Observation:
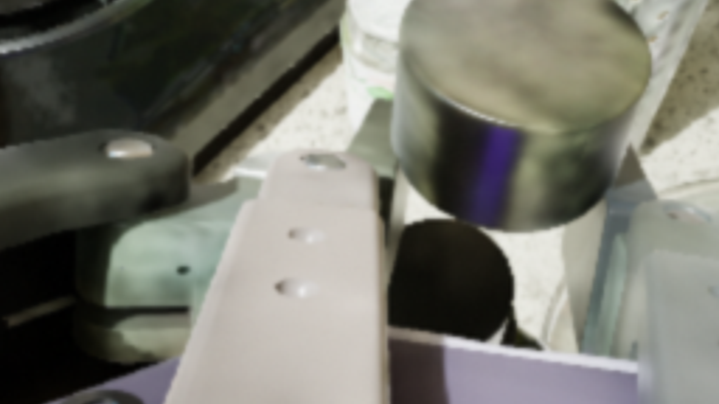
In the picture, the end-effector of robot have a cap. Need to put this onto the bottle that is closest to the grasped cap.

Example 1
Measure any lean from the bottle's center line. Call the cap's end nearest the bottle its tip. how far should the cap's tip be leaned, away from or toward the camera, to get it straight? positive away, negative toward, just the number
+12°
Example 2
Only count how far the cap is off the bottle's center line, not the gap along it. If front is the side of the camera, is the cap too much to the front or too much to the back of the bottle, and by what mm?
Too much to the back, 4.4 mm.
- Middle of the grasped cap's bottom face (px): (504, 148)
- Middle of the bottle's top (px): (440, 282)
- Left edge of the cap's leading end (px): (393, 127)
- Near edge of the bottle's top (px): (425, 354)
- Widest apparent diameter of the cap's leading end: 225 px
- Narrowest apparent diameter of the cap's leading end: 161 px
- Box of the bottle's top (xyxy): [365, 217, 514, 354]
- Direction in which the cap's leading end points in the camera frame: [-0.15, 0.68, 0.72]
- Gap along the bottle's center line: 36.7 mm
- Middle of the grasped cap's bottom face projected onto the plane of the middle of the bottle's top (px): (477, 264)
